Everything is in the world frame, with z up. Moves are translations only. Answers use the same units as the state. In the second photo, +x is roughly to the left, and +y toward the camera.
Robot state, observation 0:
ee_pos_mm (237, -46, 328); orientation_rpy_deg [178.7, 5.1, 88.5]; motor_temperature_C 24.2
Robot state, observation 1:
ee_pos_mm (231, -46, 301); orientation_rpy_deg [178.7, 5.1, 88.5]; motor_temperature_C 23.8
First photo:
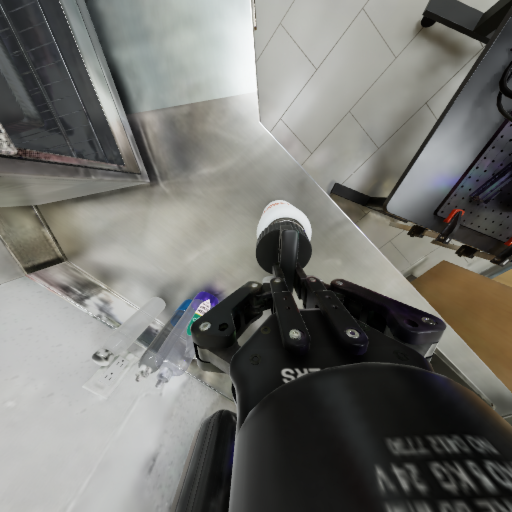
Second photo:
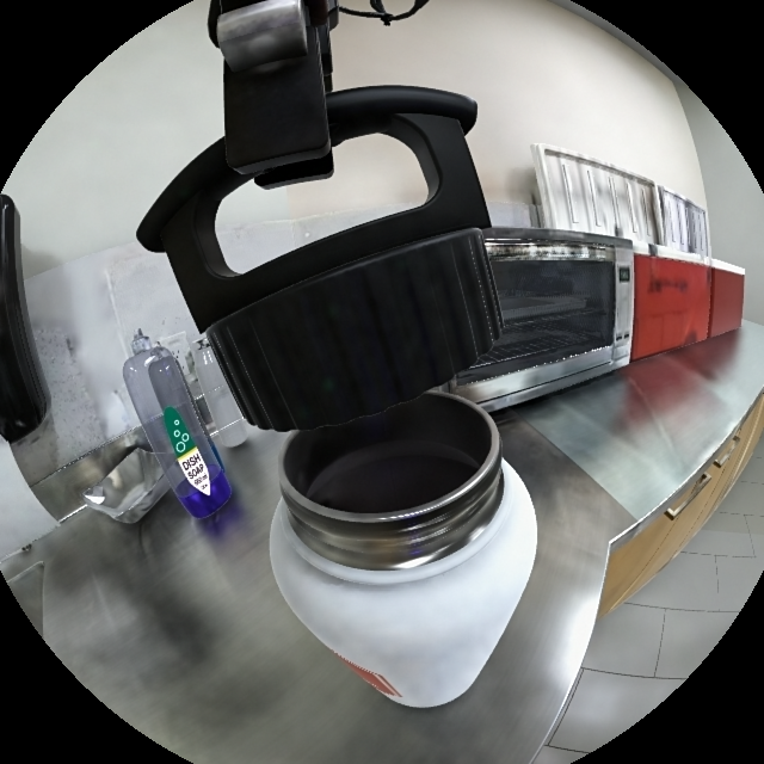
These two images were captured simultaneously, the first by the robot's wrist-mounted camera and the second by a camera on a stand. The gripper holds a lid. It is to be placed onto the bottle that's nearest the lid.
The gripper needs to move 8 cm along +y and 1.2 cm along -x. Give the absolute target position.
(219, 34, 301)
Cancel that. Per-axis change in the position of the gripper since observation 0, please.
(-6, 0, -27)
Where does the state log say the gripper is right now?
(231, -46, 301)
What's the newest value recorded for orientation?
[178.7, 5.1, 88.5]
